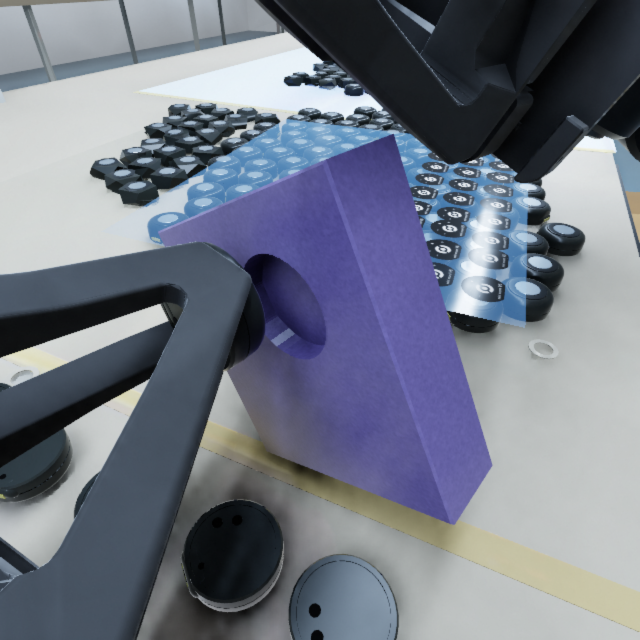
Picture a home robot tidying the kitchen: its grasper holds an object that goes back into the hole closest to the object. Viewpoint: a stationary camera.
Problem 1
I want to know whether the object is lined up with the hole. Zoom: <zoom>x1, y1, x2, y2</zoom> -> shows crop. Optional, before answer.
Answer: <zoom>110, 150, 460, 500</zoom>
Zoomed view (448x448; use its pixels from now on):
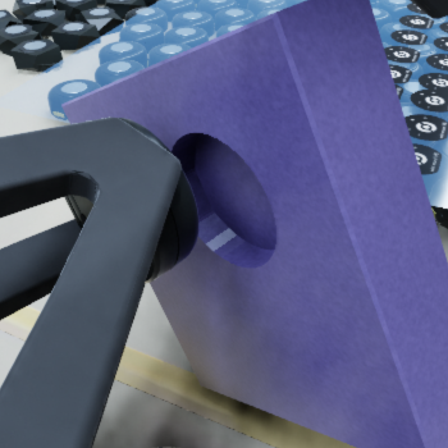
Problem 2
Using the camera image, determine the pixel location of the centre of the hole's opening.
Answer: (218, 203)
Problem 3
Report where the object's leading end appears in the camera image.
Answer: (158, 183)
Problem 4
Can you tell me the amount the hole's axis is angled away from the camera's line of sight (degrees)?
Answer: 57.7°
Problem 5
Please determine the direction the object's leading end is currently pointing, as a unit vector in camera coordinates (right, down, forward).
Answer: [0.67, -0.46, 0.58]
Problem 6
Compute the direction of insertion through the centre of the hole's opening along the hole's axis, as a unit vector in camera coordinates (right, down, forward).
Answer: [0.66, -0.47, 0.58]
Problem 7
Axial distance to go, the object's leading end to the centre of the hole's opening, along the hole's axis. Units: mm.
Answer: 9.9 mm
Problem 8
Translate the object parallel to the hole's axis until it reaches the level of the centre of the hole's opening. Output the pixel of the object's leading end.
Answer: (197, 161)
